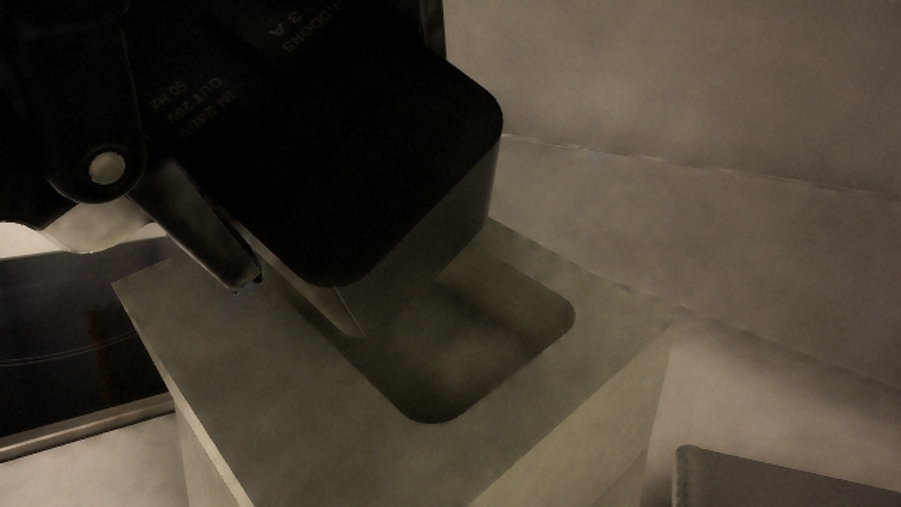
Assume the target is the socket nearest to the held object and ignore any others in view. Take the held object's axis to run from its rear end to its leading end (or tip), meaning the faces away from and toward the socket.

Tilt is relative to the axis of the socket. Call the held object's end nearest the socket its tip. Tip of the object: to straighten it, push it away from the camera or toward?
Toward
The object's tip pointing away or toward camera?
away
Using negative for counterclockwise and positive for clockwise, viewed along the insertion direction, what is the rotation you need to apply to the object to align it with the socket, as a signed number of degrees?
+6°
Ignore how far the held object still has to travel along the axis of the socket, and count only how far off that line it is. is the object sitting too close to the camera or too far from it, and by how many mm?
too far from the camera, 18 mm
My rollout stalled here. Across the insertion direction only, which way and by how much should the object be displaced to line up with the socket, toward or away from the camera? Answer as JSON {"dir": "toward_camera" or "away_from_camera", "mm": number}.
{"dir": "toward_camera", "mm": 18}
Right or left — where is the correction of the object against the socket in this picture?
Right
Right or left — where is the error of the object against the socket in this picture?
Left
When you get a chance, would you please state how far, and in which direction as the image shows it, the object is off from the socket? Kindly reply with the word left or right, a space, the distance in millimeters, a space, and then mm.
left 15 mm
